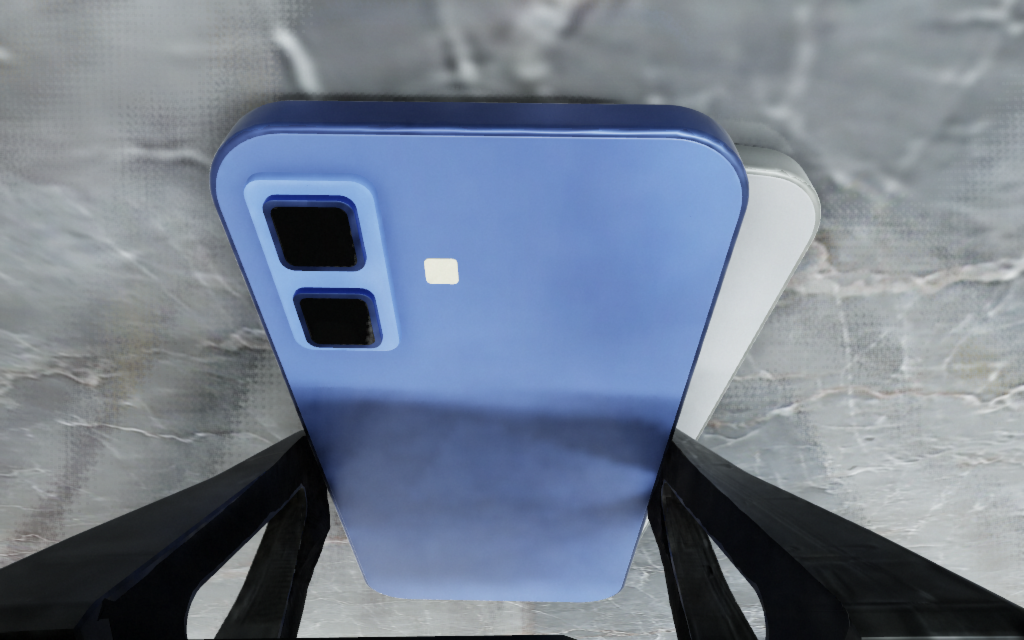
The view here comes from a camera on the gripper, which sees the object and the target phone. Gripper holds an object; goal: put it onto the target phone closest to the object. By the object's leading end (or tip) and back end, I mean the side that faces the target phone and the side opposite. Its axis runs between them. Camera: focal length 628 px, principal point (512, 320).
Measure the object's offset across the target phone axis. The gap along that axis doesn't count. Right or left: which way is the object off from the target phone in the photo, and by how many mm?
Left, 11.7 mm

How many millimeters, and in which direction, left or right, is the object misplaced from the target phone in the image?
11.7 mm, left

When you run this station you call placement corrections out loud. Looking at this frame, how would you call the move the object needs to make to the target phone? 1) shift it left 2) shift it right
2

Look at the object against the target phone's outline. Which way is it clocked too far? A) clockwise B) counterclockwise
B

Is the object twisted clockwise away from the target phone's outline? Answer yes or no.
No

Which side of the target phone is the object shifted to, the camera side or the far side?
The camera side, 10.4 mm.

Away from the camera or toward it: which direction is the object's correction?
Away from the camera.
